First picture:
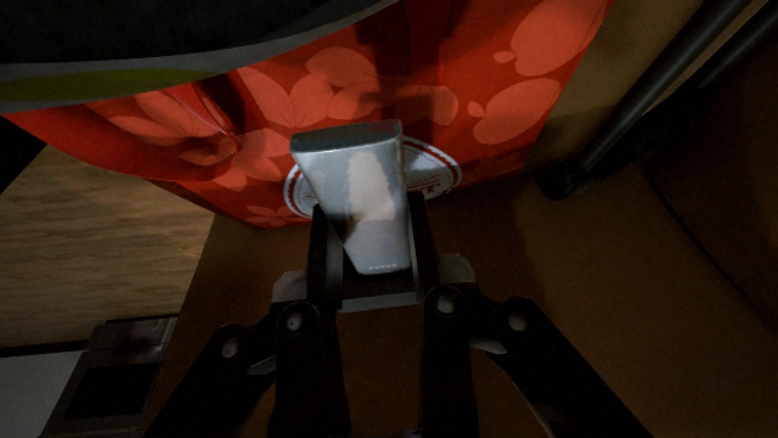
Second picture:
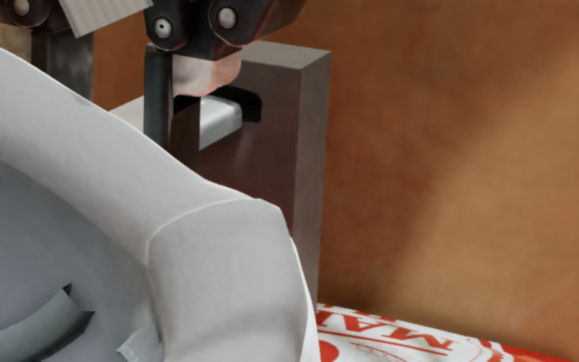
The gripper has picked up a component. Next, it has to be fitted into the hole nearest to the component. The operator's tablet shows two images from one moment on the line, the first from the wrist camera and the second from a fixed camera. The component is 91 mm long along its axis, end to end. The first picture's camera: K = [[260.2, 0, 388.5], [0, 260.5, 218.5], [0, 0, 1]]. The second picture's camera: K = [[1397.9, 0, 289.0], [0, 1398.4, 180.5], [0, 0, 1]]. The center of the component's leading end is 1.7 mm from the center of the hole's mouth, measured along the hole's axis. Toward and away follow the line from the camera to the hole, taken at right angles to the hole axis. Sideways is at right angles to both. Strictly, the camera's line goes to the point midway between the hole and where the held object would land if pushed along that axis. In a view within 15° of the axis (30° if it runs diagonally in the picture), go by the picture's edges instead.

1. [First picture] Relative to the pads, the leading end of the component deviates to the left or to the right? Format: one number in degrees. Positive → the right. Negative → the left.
1
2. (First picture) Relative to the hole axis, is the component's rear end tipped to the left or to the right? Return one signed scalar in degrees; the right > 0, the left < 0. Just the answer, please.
1
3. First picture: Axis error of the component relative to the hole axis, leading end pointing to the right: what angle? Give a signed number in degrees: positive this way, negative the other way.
-1
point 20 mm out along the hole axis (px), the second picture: [183, 117]
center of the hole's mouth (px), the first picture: [376, 271]
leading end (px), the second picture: [197, 107]
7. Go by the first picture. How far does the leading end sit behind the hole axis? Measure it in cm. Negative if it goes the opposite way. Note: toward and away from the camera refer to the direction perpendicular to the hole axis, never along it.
0.14
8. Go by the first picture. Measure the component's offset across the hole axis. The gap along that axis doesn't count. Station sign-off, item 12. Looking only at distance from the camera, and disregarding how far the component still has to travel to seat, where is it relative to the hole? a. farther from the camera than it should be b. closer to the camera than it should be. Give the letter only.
a
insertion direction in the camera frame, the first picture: [0.11, 0.53, 0.84]
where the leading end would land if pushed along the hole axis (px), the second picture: [199, 106]
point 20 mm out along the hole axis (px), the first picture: [370, 257]
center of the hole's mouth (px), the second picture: [213, 100]
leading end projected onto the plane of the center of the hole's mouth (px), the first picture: [384, 266]
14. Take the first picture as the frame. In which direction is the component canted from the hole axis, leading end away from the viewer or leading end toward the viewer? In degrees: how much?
1° away
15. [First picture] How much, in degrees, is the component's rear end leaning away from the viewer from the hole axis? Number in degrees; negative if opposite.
-1
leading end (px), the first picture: [384, 264]
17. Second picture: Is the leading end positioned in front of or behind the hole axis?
behind
